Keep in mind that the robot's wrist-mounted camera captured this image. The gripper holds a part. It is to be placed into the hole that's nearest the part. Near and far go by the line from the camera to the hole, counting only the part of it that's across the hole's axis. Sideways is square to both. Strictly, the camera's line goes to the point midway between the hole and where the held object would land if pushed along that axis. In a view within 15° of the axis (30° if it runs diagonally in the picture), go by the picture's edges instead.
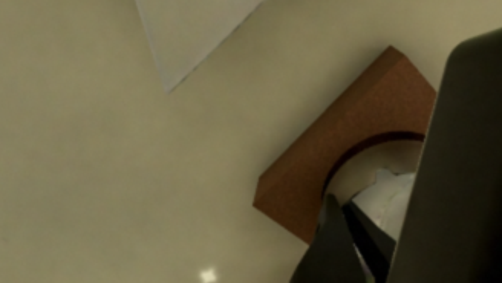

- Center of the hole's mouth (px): (393, 198)
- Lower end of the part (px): (394, 203)
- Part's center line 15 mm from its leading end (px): (400, 220)
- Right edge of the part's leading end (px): (462, 176)
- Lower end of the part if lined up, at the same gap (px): (395, 203)
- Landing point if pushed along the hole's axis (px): (392, 198)

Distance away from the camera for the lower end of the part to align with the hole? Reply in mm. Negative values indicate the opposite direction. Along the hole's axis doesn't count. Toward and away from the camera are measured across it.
0.4

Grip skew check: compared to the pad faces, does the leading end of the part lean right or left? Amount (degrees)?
Left, 0.3°

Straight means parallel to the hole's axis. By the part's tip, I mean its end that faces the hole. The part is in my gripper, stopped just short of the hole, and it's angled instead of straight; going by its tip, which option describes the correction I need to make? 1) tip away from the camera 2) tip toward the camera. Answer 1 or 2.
1

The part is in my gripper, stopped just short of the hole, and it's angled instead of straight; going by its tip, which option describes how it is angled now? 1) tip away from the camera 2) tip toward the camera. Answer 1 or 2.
2
